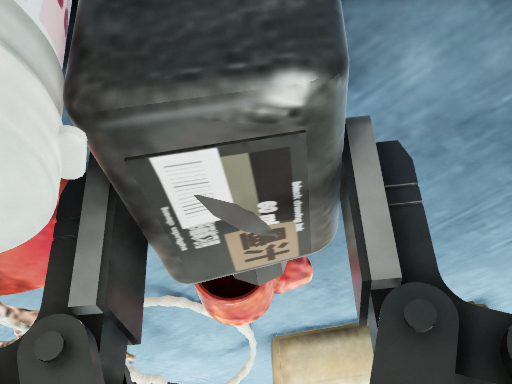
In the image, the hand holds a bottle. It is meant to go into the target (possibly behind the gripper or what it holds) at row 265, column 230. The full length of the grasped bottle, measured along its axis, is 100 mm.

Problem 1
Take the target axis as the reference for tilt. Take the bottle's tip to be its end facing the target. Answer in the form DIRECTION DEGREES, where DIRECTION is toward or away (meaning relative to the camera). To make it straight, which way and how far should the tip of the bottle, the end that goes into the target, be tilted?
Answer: toward 3
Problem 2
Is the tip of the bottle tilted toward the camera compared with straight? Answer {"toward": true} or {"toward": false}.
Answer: {"toward": false}
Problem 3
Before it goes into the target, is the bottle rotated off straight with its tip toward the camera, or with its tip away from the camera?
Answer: It's rotated with its tip away from the camera.
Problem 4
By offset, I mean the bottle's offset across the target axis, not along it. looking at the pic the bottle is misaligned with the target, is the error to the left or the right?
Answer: to the right
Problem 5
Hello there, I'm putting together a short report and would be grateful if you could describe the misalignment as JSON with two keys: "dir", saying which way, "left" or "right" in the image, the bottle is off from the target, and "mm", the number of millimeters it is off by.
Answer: {"dir": "right", "mm": 9}
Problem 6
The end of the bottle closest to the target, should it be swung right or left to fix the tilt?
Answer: It should be swung left.
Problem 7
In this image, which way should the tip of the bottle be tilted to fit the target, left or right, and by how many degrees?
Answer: Left, 2 degrees
